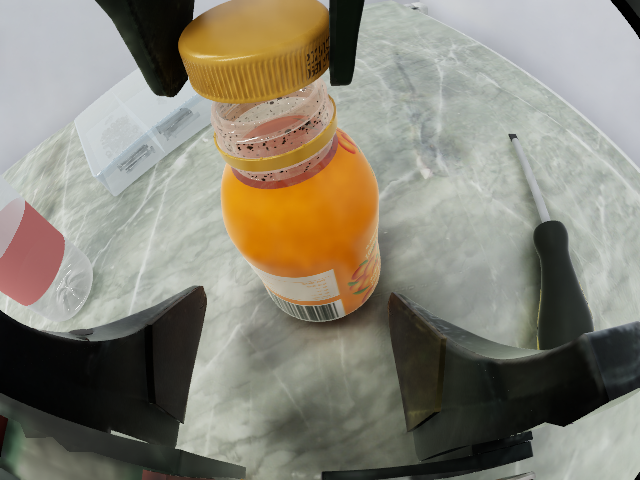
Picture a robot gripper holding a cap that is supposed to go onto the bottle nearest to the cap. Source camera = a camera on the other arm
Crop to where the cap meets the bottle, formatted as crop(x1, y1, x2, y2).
crop(170, 0, 380, 210)
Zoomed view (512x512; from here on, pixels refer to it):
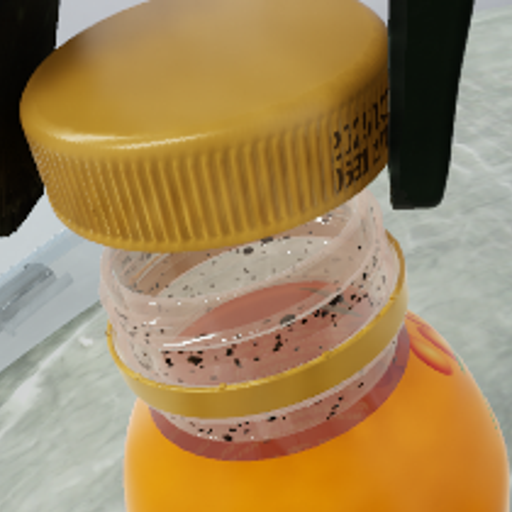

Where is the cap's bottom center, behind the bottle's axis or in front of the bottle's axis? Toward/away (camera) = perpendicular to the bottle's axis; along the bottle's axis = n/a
In front

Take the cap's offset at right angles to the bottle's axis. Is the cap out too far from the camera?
No

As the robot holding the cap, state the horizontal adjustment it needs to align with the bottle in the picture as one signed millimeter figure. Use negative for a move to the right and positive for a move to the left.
+1.5 mm

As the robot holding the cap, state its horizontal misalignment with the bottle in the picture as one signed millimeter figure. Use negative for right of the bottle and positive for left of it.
-1.5 mm

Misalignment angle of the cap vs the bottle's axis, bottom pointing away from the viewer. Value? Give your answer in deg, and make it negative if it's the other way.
9.4

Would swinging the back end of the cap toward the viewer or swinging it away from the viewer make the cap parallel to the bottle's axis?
Away

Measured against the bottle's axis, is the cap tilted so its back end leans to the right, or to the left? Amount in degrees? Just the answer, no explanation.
4.4° right
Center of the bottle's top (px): (230, 220)
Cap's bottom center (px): (218, 141)
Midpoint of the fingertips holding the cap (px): (221, 148)
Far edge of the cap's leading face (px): (197, 70)
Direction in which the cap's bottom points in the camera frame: [0.04, 0.42, 0.90]
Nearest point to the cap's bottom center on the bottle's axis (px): (205, 142)
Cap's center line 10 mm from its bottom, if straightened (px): (195, 64)
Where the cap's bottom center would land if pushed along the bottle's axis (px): (243, 220)
